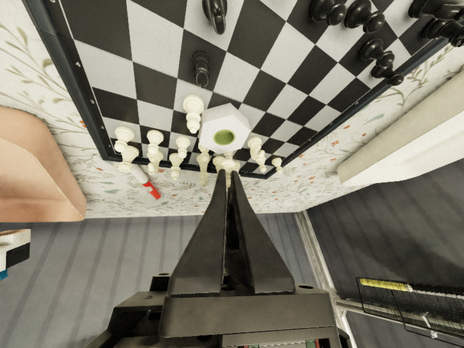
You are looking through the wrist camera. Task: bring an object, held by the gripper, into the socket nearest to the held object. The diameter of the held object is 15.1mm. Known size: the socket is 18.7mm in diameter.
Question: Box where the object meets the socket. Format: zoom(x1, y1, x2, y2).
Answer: zoom(160, 120, 260, 220)
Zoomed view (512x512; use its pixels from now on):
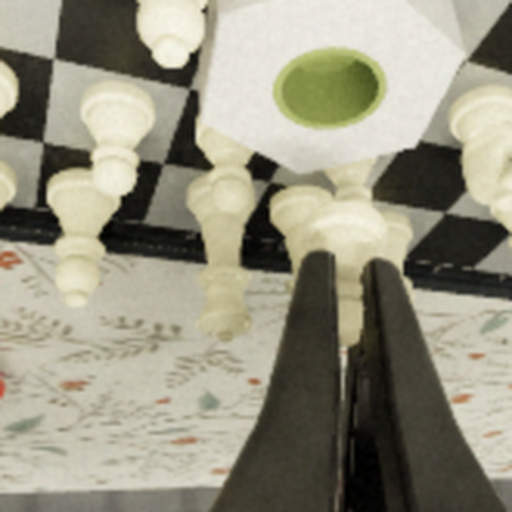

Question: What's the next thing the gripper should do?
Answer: Tilt the object's back end 6° right and 8° away from the camera, pivoting on its leading end. Move the object 4.1 mm towards the camera. Then slide it straight in.
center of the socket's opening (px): (330, 91)
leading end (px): (344, 228)
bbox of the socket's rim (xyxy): [281, 54, 378, 124]
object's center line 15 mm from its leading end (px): (344, 296)
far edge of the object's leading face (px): (347, 254)
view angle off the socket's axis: 46°
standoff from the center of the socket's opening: 29.0 mm
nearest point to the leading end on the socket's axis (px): (347, 214)
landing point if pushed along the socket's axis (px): (328, 106)
